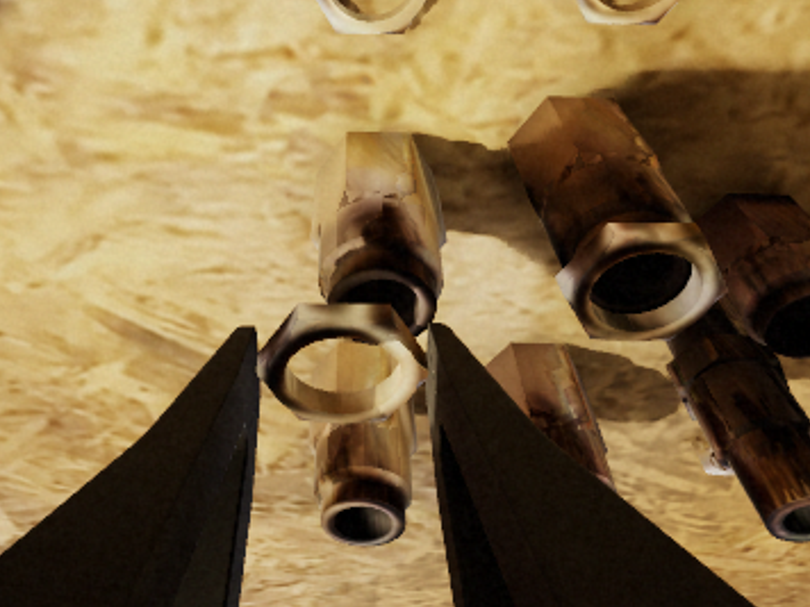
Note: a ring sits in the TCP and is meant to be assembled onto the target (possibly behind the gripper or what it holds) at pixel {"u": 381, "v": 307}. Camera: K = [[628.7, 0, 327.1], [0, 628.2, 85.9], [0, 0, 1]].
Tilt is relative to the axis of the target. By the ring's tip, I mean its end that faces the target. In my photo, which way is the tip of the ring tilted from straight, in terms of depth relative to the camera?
Toward the camera
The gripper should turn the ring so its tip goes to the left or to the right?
So the tip goes to the right.
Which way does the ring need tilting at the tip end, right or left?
Right
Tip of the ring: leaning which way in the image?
Left
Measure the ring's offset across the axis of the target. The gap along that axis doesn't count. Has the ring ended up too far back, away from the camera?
No
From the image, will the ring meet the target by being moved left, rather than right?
No
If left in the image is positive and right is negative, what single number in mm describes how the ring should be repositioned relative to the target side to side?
-7.1 mm
